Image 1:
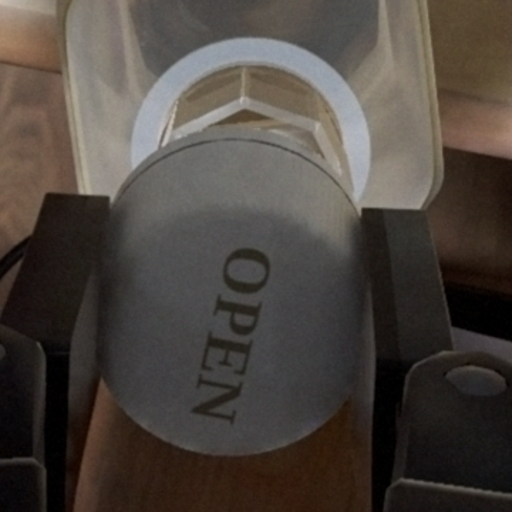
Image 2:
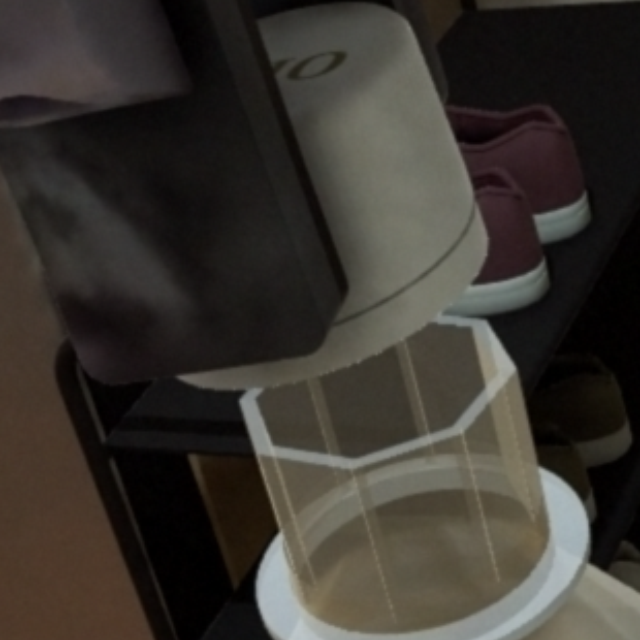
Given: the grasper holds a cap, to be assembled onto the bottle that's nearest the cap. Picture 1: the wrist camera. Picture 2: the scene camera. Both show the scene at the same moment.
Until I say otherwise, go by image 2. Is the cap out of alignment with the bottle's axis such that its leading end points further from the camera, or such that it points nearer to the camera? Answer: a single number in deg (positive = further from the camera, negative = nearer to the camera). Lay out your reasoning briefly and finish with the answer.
Leading end at (322, 292)
10 mm back along its center line: (284, 193)
If it were straight, that would be at (294, 192)
The difference has a component of 1.9 px further from the camera
At about 4.93 px/mm, that's 1.9 / 4.93 = 0.4 mm
Its tail end leans asin(0.4 / 10) = 2° that way, so its leading end points nearer to the camera
Answer: -2
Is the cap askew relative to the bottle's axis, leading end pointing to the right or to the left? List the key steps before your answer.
Leading end at (322, 292)
10 mm back along its center line: (284, 193)
If it were straight, that would be at (294, 192)
The difference has a component of 10.5 px to the left
At about 11.63 px/mm, that's 10.5 / 11.63 = 0.9 mm
Its tail end leans asin(0.9 / 10) = 5° that way, so its leading end points to the right
Answer: right
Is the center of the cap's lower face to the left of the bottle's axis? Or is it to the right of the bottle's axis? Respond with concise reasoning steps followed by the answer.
Leading end at (322, 292), bottle at (375, 384)
Gap along the axis ≈ 9.0 mm
Pushed straight on, it lands at (346, 376)
Its miss has a component of 25.8 px to the left
Scale that way ≈ 11.01 px/mm
Offset = 25.8 / 11.01 = 2.3 mm
Answer: left
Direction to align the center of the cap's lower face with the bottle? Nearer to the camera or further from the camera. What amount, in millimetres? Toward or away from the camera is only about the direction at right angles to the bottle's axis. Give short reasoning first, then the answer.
Image 2: leading end at (322, 292), bottle at (375, 384)
Image 1: leading end at (234, 249), bottle at (249, 199)
Let g be the gap along the axis, d the offset away from image 2's camera, and s the offset to the right in image 2
s ≈ -2.3 mm
In image 2 it looks 9.1 mm out along the axis: 0.86 g + 0.51 d = 9.1
In image 1 it looks -1.7 mm across the axis (right is positive): -0.93 d - 0.37 s = -1.7
Solving: g = 9.0 mm, d = 2.7 mm
Answer: nearer, 2.7 mm
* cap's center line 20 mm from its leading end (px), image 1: (230, 332)
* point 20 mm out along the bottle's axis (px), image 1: (248, 255)
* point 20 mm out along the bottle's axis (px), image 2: (321, 188)
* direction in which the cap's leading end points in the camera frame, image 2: [0.32, 0.80, 0.51]
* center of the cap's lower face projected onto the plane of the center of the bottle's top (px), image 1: (235, 224)
